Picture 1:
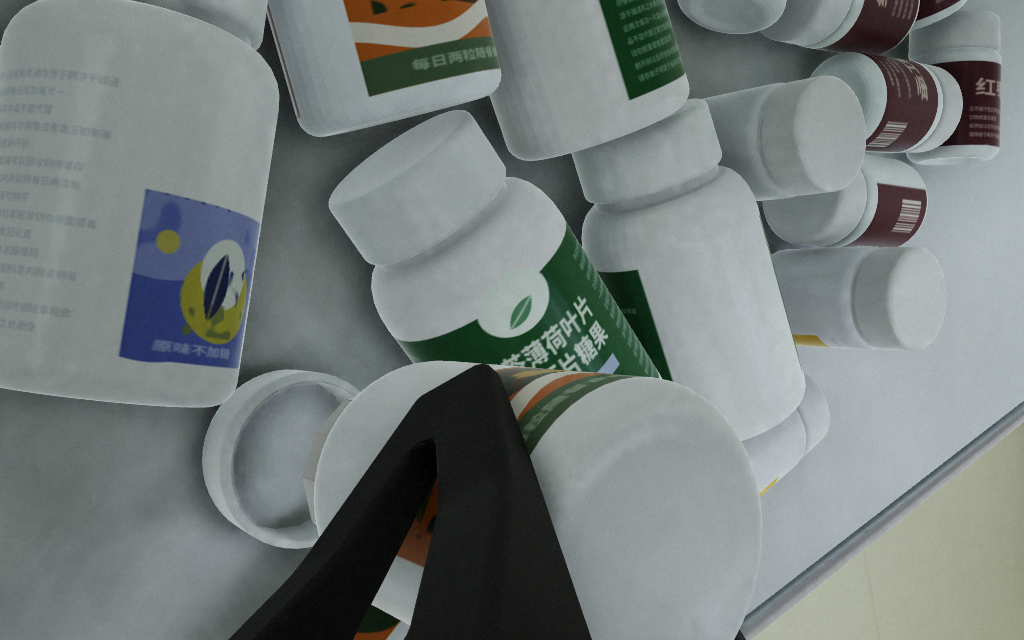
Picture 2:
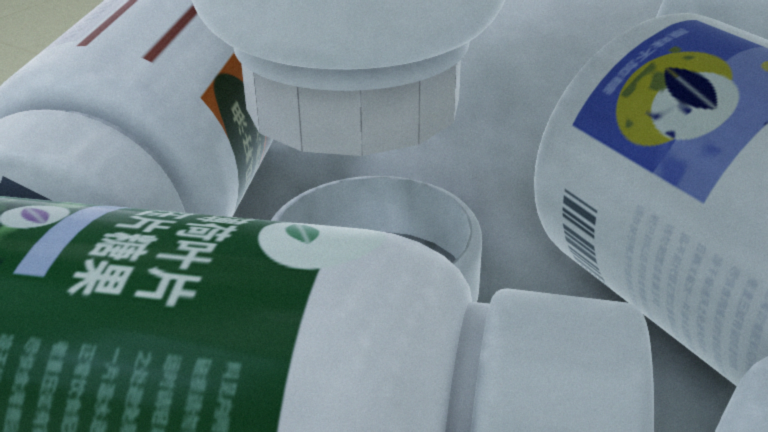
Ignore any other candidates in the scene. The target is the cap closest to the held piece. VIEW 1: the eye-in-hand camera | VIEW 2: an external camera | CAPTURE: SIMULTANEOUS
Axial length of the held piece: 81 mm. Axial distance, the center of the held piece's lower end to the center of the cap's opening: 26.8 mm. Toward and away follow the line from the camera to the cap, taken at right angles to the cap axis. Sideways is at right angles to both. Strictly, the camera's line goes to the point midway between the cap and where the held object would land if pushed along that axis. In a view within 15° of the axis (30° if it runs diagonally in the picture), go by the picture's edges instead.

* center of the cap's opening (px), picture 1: [309, 461]
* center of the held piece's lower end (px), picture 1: [381, 471]
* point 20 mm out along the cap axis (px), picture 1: [350, 475]
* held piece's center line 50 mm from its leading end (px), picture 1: [527, 514]
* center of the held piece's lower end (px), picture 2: [353, 103]
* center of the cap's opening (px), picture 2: [371, 228]
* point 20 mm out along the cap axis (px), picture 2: [367, 130]
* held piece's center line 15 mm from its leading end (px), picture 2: [350, 13]
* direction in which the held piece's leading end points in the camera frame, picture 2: [0.01, 0.83, 0.56]
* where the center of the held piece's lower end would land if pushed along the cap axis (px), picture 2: [361, 239]
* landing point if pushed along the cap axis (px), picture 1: [323, 453]
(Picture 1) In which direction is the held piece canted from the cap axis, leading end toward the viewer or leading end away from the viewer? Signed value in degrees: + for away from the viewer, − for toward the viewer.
1
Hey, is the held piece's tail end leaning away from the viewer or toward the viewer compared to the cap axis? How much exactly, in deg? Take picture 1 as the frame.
toward, 1°
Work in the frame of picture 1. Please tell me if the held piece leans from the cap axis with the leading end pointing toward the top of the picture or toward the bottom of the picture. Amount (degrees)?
down, 1°
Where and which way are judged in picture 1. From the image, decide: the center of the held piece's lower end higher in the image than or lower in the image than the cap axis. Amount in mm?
higher, 2.6 mm
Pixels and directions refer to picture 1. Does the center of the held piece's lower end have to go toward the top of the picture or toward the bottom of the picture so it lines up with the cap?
down
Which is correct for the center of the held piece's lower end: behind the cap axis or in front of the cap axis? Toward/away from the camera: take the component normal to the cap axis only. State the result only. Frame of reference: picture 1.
behind
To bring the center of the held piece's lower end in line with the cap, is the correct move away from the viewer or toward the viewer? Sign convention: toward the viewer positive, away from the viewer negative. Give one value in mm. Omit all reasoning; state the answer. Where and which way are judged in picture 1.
2.7
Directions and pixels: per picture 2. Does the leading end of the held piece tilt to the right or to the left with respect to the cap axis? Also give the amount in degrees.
left, 1°
